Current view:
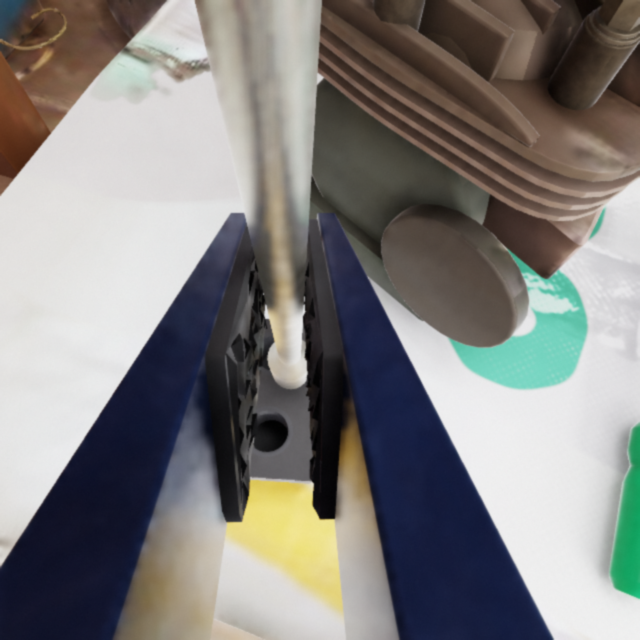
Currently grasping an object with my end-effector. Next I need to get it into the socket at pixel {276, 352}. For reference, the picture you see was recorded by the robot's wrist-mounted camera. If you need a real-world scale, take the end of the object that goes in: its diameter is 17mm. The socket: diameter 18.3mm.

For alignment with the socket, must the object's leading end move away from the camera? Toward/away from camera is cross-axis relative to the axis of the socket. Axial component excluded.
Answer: Yes

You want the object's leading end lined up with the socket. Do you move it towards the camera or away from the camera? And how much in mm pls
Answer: Away, 11 mm

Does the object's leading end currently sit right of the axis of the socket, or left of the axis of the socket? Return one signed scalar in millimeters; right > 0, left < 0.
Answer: 6

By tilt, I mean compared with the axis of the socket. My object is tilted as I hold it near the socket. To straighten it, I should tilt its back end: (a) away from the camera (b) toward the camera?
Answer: a

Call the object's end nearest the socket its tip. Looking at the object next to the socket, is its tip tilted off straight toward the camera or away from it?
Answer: Its tip is tilted off away from the camera.

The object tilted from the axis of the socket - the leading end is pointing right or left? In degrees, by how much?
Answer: Right, 1°

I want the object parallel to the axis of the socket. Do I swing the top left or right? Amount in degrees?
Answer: Right, 1°
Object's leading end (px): (290, 370)
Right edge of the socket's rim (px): (295, 350)
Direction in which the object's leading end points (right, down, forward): [-0.04, 0.25, 0.97]
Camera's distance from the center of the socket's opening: 21.0 cm
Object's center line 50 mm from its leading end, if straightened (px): (288, 332)
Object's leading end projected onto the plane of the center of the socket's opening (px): (291, 374)
